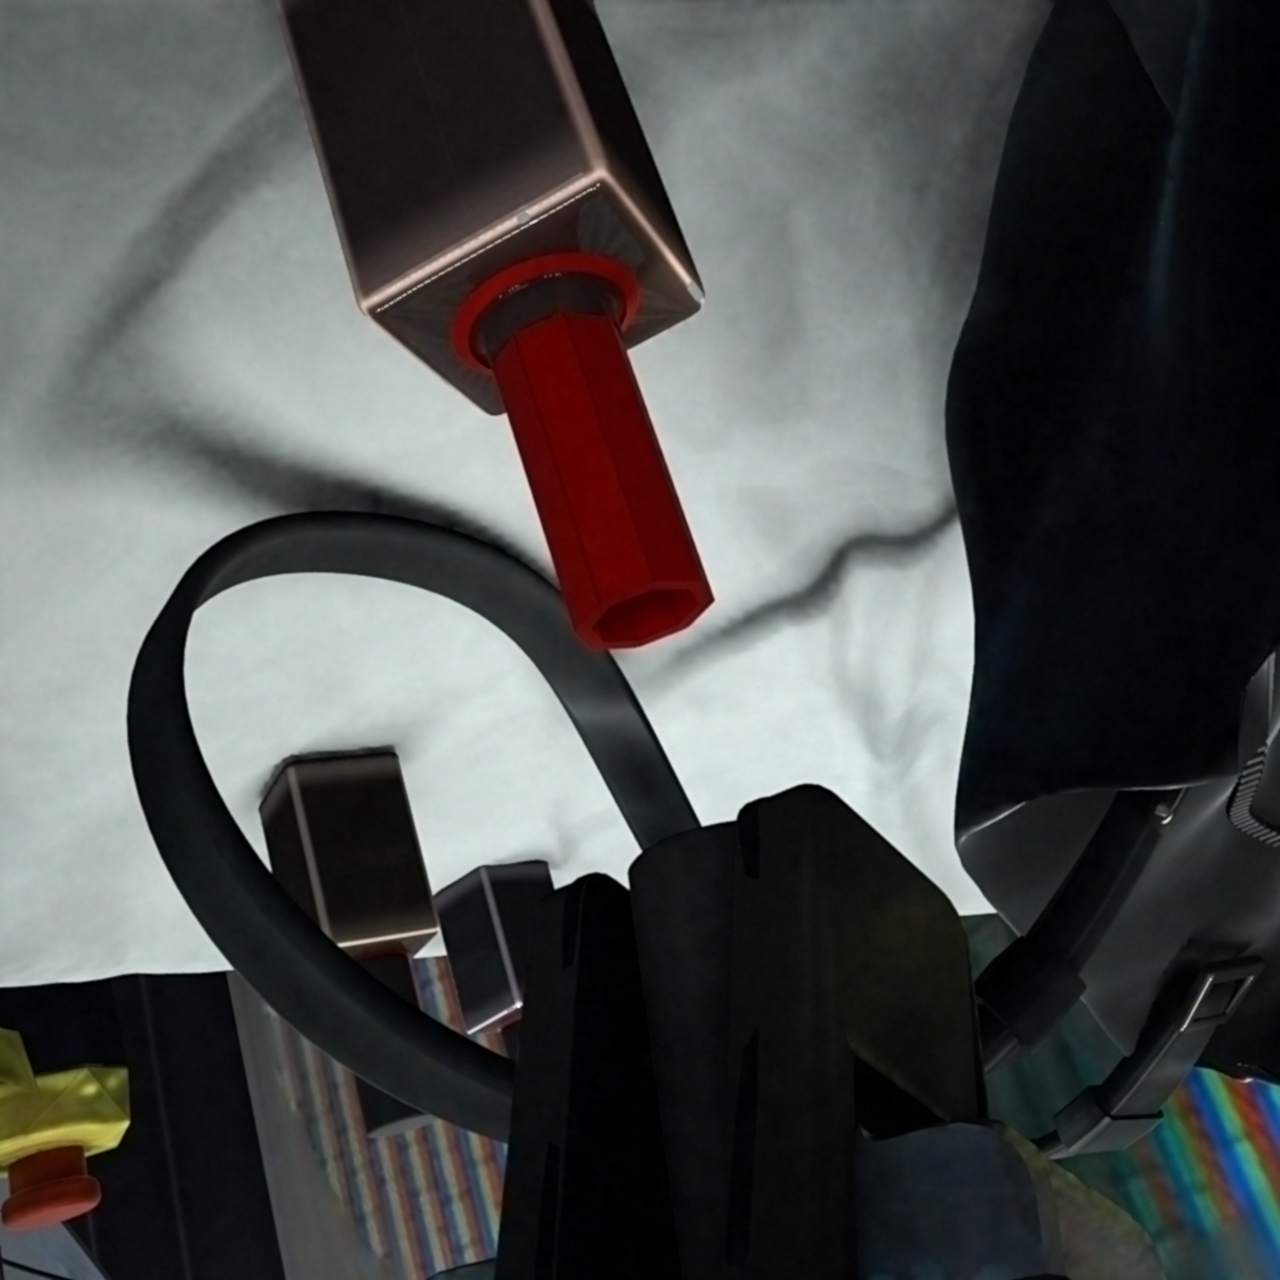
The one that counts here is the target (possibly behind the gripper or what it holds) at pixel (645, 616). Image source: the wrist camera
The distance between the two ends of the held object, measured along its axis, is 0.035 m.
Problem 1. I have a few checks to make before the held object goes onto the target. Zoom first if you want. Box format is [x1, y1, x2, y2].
[340, 430, 940, 1030]
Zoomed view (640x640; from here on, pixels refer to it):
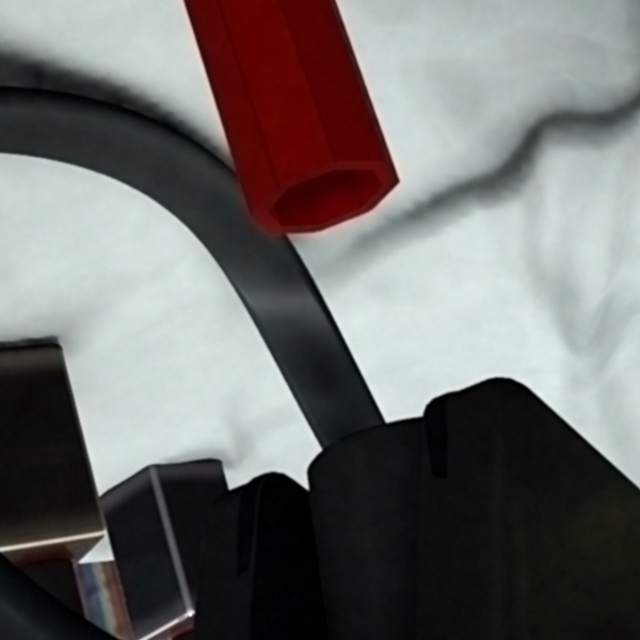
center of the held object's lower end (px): [416, 455]
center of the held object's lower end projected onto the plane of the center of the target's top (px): [329, 194]
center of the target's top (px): [325, 198]

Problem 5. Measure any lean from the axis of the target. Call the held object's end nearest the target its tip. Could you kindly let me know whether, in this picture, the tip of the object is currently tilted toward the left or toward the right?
The tip is tilted toward the right.

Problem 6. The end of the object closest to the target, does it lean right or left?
It leans right.

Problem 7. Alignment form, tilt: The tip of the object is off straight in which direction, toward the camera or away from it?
The tip is off straight by 5° away from the camera.

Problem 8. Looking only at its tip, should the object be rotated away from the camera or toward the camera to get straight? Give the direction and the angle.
Toward the camera, 5°

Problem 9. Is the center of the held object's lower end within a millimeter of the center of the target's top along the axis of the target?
no
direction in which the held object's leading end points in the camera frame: [-0.13, -0.87, 0.47]
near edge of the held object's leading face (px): [405, 416]
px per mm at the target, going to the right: 12.3
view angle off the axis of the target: 66°

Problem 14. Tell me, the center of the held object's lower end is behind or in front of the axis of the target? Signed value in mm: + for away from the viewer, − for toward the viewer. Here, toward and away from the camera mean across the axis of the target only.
-0.6

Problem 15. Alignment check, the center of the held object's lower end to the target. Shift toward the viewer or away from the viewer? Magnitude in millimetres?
0.6 mm away
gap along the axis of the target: 22.7 mm
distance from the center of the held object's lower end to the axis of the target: 0.7 mm
